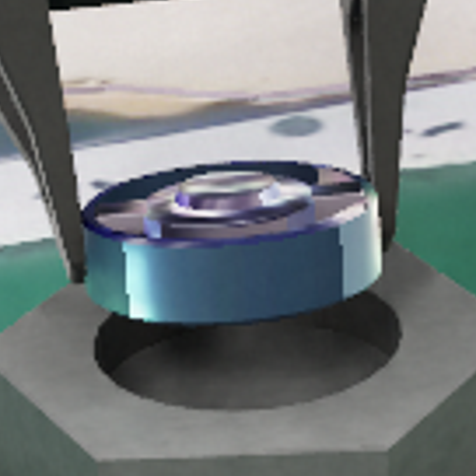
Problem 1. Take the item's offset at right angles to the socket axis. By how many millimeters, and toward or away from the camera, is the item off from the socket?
6.9 mm away from the camera.
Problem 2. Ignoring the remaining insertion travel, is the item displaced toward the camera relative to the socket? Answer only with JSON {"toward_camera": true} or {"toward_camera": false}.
{"toward_camera": false}
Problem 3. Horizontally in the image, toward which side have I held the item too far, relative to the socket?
The left.
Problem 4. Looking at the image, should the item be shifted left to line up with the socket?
No
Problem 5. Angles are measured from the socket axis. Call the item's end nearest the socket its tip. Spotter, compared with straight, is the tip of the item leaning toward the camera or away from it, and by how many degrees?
Toward the camera, 9°
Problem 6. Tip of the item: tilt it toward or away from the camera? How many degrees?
Away, 9°
